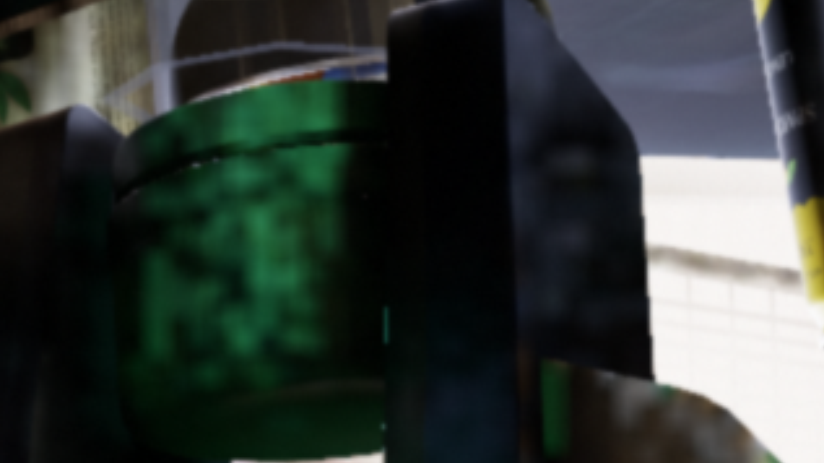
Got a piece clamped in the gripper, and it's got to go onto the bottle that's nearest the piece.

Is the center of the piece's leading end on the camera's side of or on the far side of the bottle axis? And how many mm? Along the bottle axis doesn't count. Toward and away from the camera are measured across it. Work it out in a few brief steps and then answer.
Leading end at x=306, y=152, bottle at x=261, y=89
Gap along the axis ≈ 4.0 mm
Pushed straight on, it lands at x=300, y=92
Its miss has a component of 6.8 px away from the camera
Scale that way ≈ 3.94 px/mm
Offset = 6.8 / 3.94 = 1.7 mm
Answer: 1.7 mm to the far side
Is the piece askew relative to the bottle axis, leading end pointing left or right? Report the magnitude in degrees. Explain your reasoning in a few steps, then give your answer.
Leading end at x=306, y=152
10 mm back along its center line: x=318, y=302
If it were straight, that would be at x=321, y=306
The difference has a component of 2.9 px left
At about 15.93 px/mm, that's 2.9 / 15.93 = 0.2 mm
Its tail end leans asin(0.2 / 10) = 1° that way, so its leading end points right
Answer: 1° right
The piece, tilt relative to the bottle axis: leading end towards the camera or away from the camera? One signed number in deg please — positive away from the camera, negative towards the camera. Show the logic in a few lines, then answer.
Leading end at x=306, y=152
10 mm back along its center line: x=318, y=302
If it were straight, that would be at x=321, y=306
The difference has a component of 2.9 px towards the camera
At about 2.33 px/mm, that's 2.9 / 2.33 = 1.2 mm
Its tail end leans asin(1.2 / 10) = 7° that way, so its leading end points away from the camera
Answer: 7
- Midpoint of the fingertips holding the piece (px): x=309, y=123
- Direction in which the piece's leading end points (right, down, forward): [-0.08, -0.91, 0.40]
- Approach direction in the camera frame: [-0.10, -0.95, 0.29]
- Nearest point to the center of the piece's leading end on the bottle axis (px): x=267, y=149
